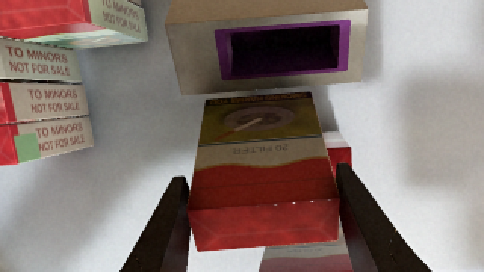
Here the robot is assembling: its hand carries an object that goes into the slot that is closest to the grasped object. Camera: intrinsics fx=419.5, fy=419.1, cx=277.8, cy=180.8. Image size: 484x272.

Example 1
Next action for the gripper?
Swing the object's rear end 5 degrees to the far side, pivoting on its leading end. Move the object 15.4 mm right and 29.2 mm to the near side. Then slide it straight in.
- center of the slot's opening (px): (283,51)
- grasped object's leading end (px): (260,113)
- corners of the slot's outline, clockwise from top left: (225,33), (340,24), (338,67), (231,76)
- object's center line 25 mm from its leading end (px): (261,138)
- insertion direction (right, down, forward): [-0.06, -0.68, 0.73]
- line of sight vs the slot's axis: 26 degrees
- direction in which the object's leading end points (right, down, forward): [-0.06, -0.61, 0.79]
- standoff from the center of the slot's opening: 10.5 mm
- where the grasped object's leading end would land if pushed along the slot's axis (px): (259,103)
